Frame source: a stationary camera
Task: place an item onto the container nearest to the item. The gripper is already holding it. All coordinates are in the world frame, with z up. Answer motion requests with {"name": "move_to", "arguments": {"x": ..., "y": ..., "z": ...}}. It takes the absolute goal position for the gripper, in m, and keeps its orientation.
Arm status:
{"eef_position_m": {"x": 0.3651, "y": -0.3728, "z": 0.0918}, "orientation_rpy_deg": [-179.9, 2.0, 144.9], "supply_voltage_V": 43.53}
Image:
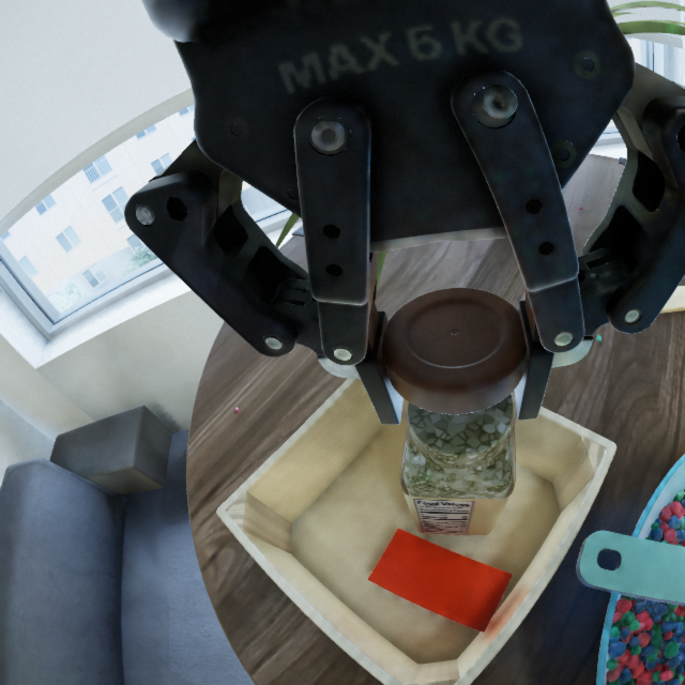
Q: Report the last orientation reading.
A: [-179.9, 2.0, 144.9]
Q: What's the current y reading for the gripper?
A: -0.3728 m
